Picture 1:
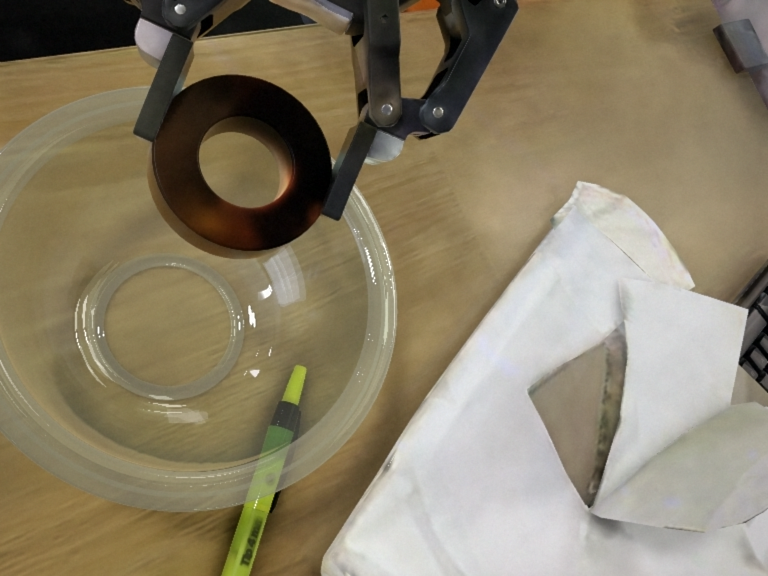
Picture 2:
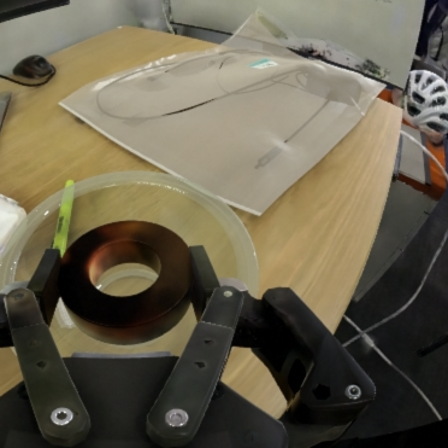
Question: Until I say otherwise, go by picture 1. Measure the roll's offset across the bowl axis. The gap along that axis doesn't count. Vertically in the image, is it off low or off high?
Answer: High

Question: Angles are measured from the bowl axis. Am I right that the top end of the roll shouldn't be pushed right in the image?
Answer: No

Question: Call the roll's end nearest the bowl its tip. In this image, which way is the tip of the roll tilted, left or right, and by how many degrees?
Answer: Right, 2 degrees

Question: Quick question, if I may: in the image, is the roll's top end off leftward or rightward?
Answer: It is off 2° leftward.

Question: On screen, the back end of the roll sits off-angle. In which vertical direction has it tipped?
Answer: Down

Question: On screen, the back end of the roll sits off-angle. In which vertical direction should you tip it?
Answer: Up

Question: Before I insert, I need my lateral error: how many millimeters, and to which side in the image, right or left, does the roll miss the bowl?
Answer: 4 mm, right

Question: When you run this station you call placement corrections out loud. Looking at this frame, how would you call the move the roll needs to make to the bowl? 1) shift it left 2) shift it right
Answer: 1

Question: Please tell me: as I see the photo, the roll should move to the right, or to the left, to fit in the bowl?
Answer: To the left
